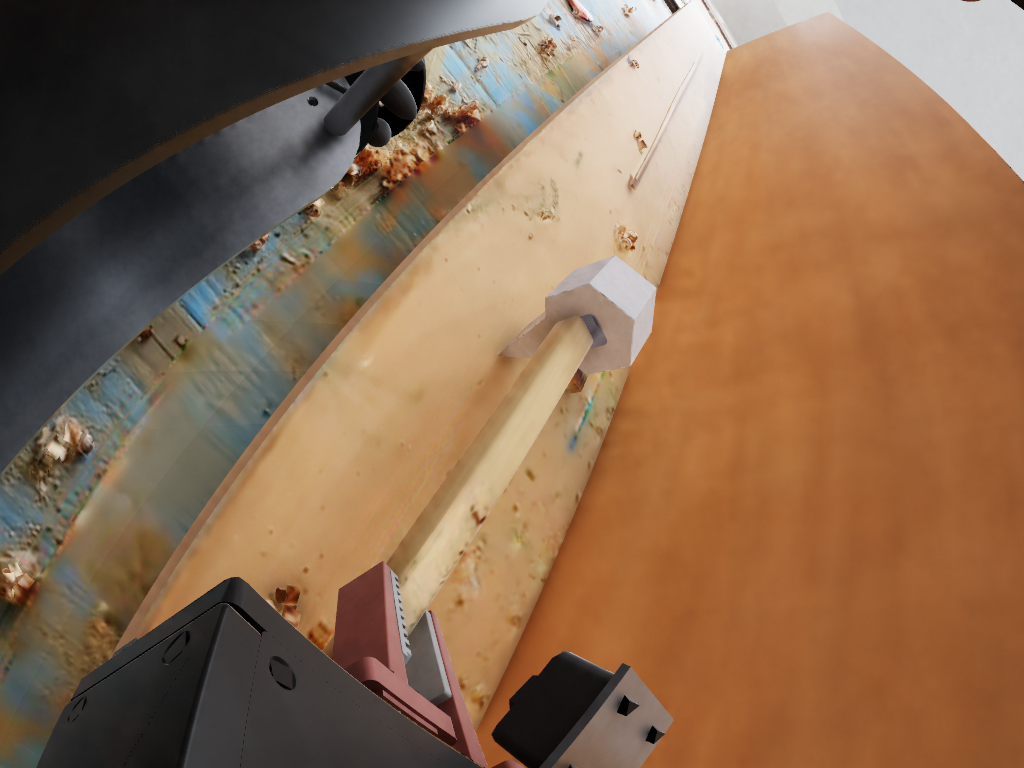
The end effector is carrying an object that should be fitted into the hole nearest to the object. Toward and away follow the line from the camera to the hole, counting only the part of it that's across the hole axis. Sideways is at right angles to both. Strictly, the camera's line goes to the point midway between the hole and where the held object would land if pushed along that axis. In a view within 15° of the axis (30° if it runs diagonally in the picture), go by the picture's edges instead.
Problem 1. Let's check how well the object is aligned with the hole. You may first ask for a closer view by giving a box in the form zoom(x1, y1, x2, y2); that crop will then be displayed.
zoom(510, 290, 660, 440)
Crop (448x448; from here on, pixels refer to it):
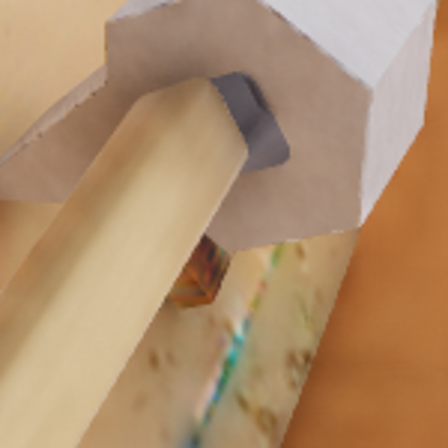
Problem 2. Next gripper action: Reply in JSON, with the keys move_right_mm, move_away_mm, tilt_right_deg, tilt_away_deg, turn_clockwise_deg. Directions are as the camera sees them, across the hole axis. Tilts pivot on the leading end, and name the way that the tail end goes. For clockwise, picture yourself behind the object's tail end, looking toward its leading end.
{"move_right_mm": 5.7, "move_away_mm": -3.4, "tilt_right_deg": -4, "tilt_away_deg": 5, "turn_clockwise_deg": 0}
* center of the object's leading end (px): (196, 122)
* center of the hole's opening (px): (231, 125)
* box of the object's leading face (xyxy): [139, 70, 253, 171]
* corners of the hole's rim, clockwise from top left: (167, 91), (249, 67), (296, 161), (214, 180)
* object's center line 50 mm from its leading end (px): (101, 268)
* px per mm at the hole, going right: 5.2
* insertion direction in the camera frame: [0.51, -0.57, 0.65]
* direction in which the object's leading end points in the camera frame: [0.41, -0.57, 0.71]
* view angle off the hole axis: 40°
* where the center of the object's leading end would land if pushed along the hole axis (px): (200, 117)
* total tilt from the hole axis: 7°
